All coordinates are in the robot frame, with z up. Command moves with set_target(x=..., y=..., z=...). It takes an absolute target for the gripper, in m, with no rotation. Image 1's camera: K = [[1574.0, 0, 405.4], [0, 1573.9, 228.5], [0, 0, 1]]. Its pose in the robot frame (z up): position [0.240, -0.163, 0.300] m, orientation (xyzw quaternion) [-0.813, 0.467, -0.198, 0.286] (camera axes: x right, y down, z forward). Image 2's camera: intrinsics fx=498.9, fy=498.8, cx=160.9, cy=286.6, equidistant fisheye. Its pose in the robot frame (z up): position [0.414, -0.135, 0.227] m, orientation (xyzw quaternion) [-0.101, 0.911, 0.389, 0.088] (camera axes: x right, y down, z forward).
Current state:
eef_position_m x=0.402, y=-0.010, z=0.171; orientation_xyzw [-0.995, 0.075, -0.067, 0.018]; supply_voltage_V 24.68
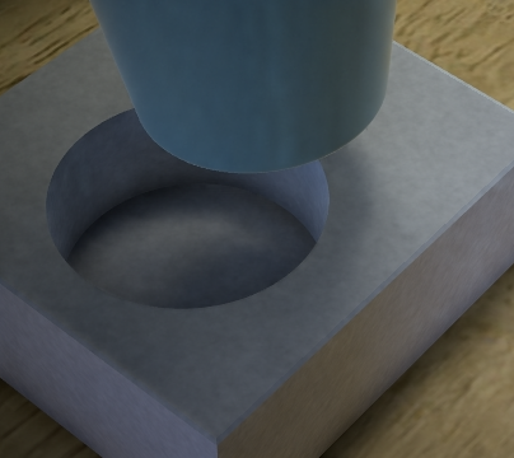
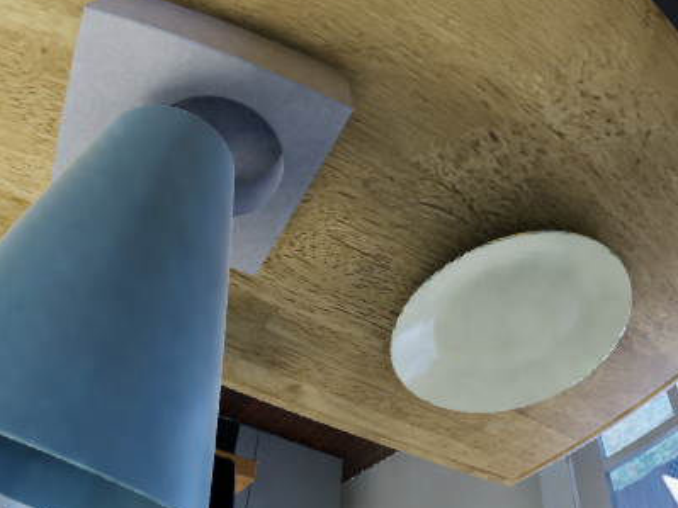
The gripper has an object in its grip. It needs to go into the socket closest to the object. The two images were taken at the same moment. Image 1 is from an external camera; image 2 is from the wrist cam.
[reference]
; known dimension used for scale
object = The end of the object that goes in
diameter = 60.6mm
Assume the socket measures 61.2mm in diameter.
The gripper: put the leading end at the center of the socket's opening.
set_target(x=0.386, y=0.000, z=0.147)

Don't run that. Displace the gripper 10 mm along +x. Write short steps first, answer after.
Now at x=0.402, y=-0.010, z=0.171
Move by x=0.010, y=0.000, z=0.000
x: 0.402 + 0.010 = 0.412
y: -0.010 + 0.000 = -0.010
z: 0.171 + 0.000 = 0.171
So: set_target(x=0.412, y=-0.010, z=0.171)
